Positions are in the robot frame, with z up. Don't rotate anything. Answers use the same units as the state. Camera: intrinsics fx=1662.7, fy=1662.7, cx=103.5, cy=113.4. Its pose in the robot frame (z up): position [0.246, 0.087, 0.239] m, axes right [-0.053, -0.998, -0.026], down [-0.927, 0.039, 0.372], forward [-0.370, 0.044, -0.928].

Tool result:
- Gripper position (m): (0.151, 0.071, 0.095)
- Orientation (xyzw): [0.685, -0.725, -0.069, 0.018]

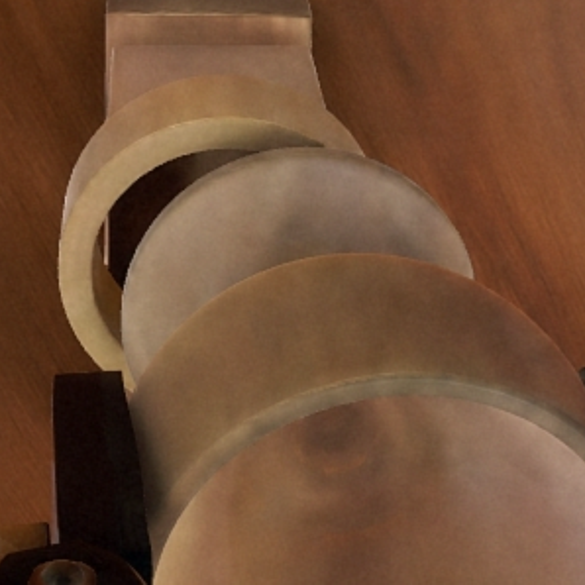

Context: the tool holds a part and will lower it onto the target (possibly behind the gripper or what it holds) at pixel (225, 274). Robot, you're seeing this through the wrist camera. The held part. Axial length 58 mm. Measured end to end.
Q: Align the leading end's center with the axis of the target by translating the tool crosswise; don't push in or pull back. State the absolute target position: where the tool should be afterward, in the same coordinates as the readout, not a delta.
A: (0.154, 0.079, 0.095)
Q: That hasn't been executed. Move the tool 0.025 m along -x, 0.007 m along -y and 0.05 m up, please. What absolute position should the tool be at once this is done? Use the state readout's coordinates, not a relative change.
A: (0.126, 0.064, 0.145)
